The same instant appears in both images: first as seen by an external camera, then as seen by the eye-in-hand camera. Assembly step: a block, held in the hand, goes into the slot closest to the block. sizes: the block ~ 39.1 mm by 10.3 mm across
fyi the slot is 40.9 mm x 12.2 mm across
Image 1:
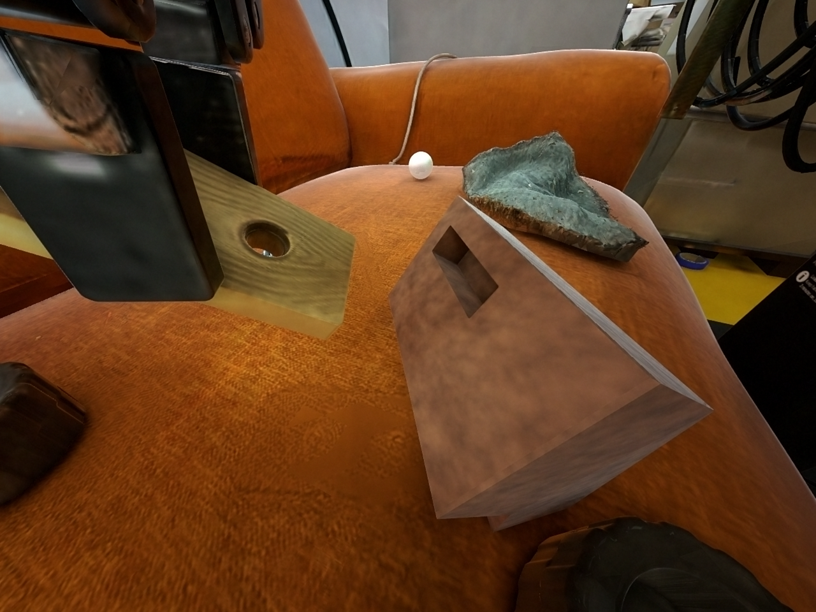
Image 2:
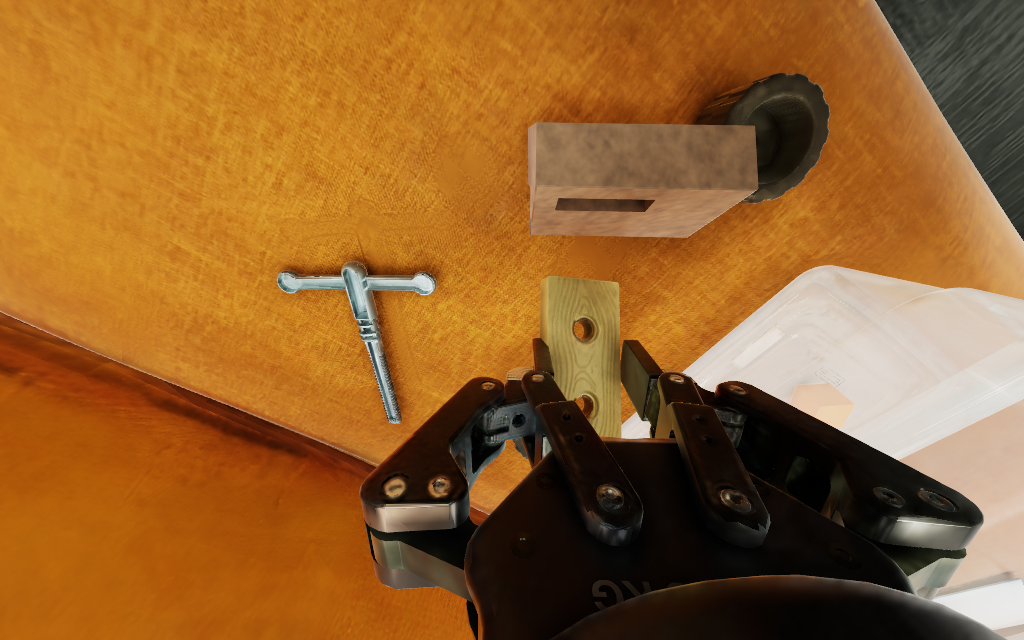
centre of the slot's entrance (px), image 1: [458, 265]
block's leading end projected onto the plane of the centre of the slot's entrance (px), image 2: [580, 227]
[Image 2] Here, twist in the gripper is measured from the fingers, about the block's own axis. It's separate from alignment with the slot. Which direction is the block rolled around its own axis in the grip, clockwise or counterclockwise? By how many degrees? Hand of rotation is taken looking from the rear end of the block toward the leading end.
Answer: 18° clockwise
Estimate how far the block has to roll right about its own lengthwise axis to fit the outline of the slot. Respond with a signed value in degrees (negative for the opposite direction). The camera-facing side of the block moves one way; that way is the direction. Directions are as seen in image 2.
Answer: -17
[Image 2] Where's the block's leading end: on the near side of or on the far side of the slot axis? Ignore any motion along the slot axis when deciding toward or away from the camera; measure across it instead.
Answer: far side
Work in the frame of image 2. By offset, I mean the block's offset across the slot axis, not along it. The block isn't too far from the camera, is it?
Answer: Yes, it is.
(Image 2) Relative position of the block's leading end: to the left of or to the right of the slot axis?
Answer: left
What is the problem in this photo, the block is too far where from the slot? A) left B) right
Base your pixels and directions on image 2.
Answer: A
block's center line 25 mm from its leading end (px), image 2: [580, 330]
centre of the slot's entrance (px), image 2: [603, 205]
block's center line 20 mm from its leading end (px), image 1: [282, 258]
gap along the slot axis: 0.0281 m
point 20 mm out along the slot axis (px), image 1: [407, 237]
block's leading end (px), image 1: [343, 284]
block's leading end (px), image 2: [579, 280]
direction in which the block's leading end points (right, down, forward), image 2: [0.02, -0.99, 0.12]
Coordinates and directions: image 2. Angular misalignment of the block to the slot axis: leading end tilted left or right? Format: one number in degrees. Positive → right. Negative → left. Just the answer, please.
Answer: 0
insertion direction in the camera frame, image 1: [0.82, 0.33, 0.47]
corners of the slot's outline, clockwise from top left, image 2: [558, 198], [655, 199], [644, 212], [554, 210]
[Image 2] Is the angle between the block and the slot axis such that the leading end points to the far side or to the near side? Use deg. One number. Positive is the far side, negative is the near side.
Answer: 1
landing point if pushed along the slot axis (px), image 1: [412, 310]
